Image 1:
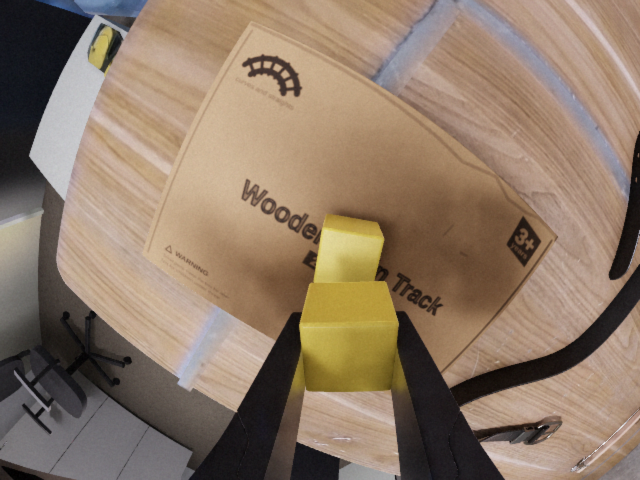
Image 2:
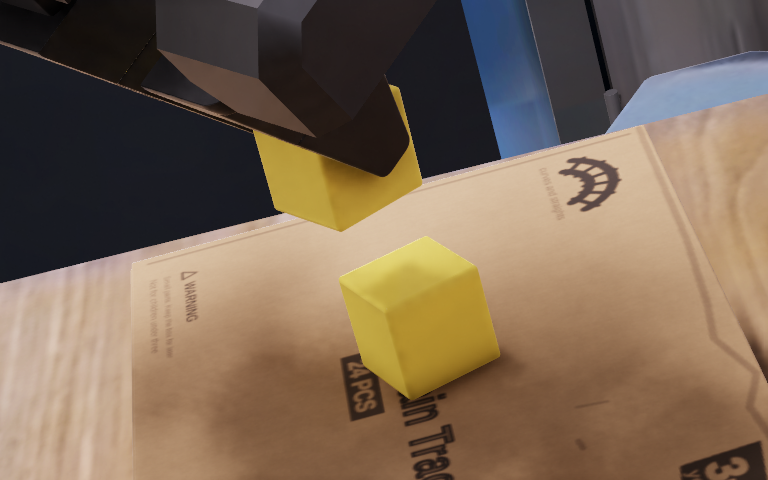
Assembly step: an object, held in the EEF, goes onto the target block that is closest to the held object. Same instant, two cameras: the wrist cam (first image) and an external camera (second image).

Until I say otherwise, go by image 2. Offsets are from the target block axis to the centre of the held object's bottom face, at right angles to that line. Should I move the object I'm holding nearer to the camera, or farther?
I should move it farther.

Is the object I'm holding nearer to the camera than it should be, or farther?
It's nearer than it should be.

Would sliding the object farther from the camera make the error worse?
No

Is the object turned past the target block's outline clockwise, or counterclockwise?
counterclockwise

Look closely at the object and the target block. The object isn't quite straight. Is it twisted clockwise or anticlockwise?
anticlockwise

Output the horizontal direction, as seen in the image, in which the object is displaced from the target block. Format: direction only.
left

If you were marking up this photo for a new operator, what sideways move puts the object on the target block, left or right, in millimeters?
Right, 8 mm

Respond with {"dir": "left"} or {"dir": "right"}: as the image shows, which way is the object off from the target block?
{"dir": "left"}
